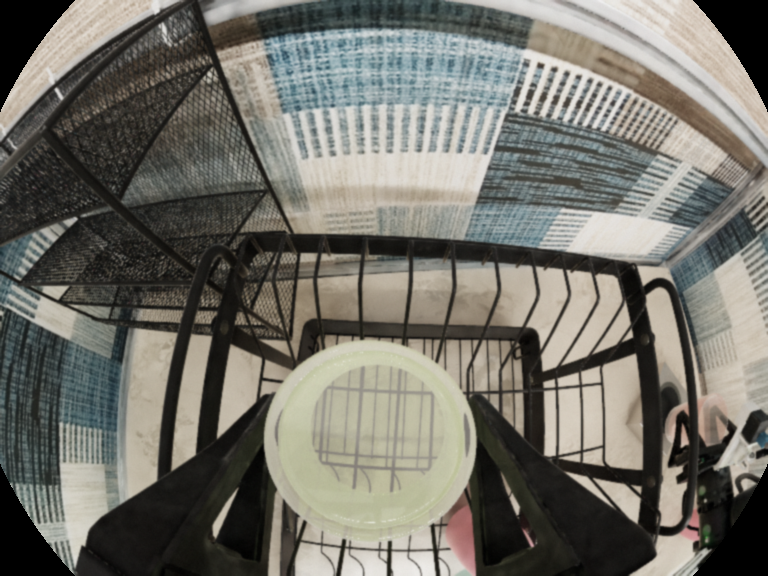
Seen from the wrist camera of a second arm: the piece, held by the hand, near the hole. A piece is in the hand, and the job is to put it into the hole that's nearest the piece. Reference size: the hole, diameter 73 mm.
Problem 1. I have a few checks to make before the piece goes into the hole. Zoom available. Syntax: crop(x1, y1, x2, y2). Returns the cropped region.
crop(610, 350, 740, 480)
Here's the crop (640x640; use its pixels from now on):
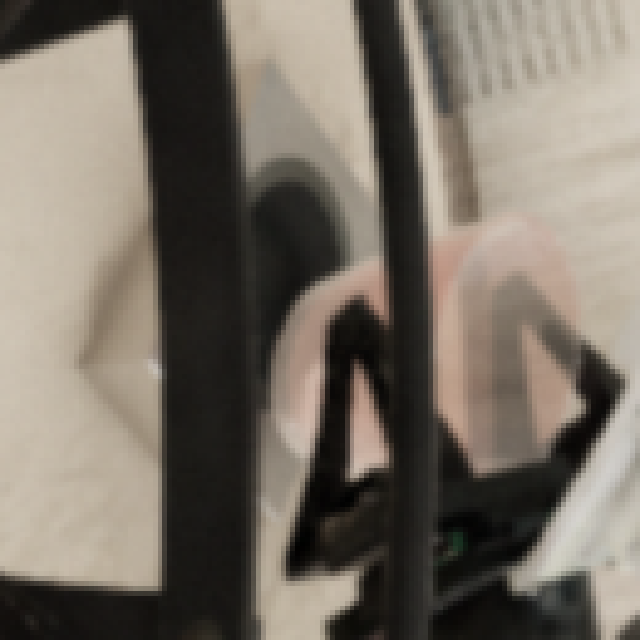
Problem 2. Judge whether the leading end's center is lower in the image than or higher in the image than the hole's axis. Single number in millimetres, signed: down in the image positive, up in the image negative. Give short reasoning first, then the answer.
Leading end at (327, 367), hole at (289, 283)
Gap along the axis ≈ 16.1 mm
Pushed straight in, it lands at (293, 372)
Its miss has a component of 89.4 px down in the image
Scale that way ≈ 2.87 px/mm
Offset = 89.4 / 2.87 = 31.1 mm
Answer: 31.1
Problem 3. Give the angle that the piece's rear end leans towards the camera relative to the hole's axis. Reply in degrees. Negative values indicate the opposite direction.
12
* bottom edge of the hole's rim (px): (288, 388)
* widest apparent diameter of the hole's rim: 209 px
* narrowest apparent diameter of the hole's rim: 108 px
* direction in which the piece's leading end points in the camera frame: [0.21, 0.39, 0.90]
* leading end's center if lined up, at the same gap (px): (323, 277)
